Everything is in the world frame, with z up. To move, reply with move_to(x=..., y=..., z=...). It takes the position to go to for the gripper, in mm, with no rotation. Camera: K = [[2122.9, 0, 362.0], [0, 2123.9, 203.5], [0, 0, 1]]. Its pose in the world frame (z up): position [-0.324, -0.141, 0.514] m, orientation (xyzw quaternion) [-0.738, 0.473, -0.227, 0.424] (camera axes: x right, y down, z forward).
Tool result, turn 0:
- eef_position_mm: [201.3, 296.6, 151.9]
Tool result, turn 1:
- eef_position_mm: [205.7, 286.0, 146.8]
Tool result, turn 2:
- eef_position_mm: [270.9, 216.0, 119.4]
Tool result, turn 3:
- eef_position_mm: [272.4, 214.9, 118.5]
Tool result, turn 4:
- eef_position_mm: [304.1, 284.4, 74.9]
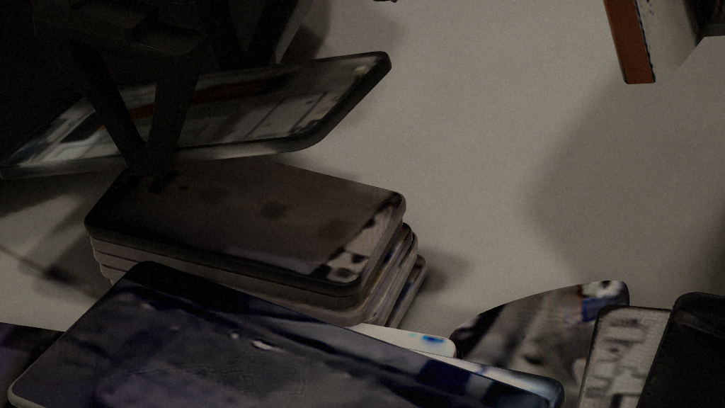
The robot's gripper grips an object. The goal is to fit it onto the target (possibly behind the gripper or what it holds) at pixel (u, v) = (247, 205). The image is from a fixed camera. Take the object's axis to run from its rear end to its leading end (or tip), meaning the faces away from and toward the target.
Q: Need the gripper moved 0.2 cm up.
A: move_to(x=304.1, y=284.4, z=76.9)
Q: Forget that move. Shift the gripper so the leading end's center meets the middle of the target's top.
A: move_to(x=305.7, y=263.4, z=38.5)
